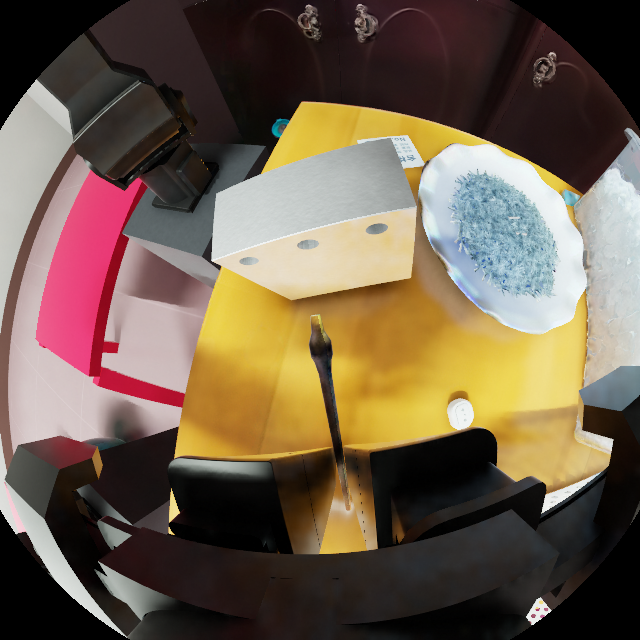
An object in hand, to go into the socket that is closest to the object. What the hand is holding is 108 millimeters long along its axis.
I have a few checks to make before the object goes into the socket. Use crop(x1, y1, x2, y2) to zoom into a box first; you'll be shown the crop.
crop(190, 180, 390, 380)
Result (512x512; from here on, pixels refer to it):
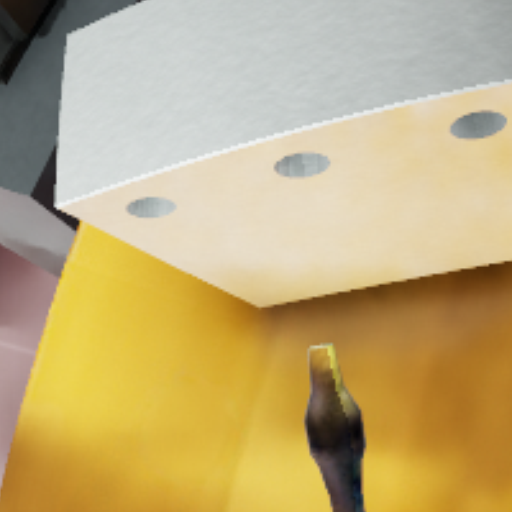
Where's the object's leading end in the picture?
(320, 346)
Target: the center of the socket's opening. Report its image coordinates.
(302, 165)
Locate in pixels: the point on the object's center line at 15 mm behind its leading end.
(336, 441)
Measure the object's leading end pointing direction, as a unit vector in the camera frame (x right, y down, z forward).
[-0.16, -0.98, -0.13]
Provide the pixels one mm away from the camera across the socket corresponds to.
2.7
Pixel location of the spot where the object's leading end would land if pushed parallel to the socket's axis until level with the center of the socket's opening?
(300, 160)
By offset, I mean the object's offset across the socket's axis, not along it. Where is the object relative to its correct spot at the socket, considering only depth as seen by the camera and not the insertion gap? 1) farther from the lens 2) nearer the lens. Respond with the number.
2
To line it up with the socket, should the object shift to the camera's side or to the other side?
the other side
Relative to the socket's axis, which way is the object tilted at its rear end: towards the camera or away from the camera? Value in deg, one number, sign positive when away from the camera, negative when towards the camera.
+17
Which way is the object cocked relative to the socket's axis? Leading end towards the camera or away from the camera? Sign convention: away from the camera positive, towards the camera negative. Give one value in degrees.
-17
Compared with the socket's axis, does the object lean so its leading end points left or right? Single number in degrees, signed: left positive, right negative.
+3
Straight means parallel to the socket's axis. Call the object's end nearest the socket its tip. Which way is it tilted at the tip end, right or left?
left
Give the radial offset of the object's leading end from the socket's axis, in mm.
2.1
